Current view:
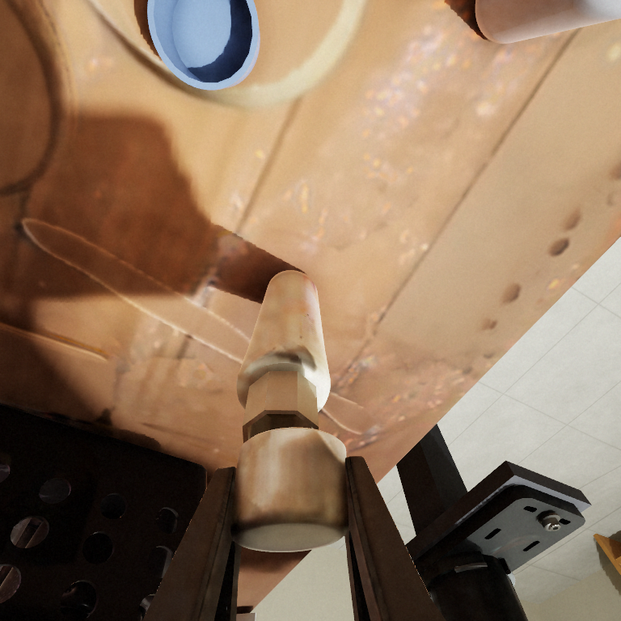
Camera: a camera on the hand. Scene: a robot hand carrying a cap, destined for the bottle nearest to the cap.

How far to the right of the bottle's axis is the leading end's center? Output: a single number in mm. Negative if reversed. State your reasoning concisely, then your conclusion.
Leading end at (292,449), bottle at (280,437)
Gap along the axis ≈ 6.3 mm
Pushed straight on, it lands at (293,430)
Its miss has a component of 12.4 px to the right
Scale that way ≈ 3.59 px/mm
Offset = 12.4 / 3.59 = 3.5 mm
Answer: 3.5

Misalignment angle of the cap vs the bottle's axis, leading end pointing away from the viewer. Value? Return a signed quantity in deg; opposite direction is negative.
-16

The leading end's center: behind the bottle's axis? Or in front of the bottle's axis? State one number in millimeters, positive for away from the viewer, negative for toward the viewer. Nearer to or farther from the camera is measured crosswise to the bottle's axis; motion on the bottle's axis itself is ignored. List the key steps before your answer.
Leading end at (292,449), bottle at (280,437)
Gap along the axis ≈ 6.3 mm
Pushed straight on, it lands at (293,430)
Its miss has a component of 6.7 px toward the viewer
Scale that way ≈ 2.52 px/mm
Offset = 6.7 / 2.52 = 2.7 mm
Answer: -2.7

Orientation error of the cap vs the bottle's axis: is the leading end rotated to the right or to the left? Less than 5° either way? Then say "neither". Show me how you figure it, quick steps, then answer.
Leading end at (292,449)
20 mm back along its center line: (290,538)
If it were straight, that would be at (291,527)
The difference has a component of 0.6 px to the left
At about 4.6 px/mm, that's 0.6 / 4.6 = 0.1 mm
Its rear end leans asin(0.1 / 20) = 0° that way
Answer: neither
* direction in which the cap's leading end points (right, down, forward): [-0.01, -0.71, 0.71]
